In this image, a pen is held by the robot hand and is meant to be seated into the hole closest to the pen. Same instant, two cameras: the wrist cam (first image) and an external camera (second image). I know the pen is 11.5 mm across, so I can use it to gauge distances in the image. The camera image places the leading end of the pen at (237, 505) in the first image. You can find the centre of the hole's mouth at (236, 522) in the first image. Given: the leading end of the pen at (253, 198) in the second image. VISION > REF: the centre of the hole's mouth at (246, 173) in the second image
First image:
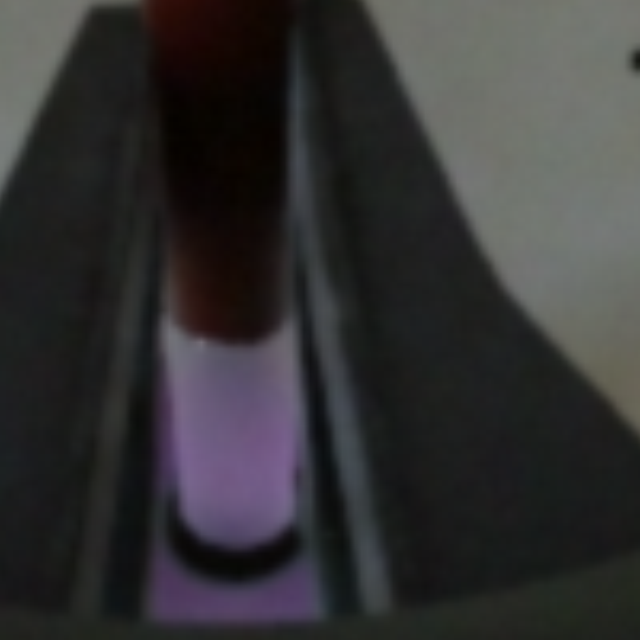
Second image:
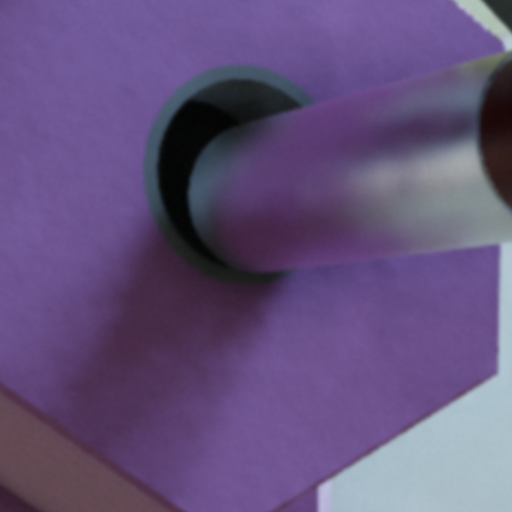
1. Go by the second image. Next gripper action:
Move the pen 2 mm up in the image. Then slide it straight in.
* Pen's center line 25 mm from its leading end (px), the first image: (234, 389)
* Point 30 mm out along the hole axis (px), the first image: (228, 386)
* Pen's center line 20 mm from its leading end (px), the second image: (380, 173)
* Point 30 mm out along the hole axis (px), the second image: (448, 119)
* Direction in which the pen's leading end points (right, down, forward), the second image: [-0.52, 0.18, 0.84]
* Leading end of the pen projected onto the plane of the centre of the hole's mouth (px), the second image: (252, 198)
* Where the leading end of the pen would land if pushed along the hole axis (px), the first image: (237, 506)
